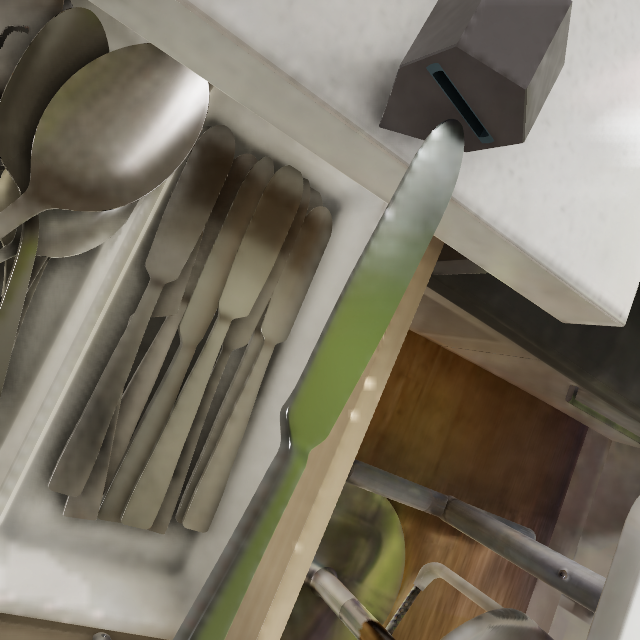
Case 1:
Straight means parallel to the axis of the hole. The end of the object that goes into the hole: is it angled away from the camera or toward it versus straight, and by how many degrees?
Away from the camera, 3.2°
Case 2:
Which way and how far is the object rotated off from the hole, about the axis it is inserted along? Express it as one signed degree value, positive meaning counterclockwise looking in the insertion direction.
-16.0°
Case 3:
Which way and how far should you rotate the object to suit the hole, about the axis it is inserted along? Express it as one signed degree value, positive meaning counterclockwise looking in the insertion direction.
+16.0°
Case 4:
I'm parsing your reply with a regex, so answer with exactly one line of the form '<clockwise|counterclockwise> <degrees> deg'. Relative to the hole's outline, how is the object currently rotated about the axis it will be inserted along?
clockwise 16.0 deg
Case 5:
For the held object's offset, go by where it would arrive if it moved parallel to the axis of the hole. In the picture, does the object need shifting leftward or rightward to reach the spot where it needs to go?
It needs shifting leftward.
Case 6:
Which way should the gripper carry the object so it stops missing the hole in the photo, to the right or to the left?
It should carry it to the left.
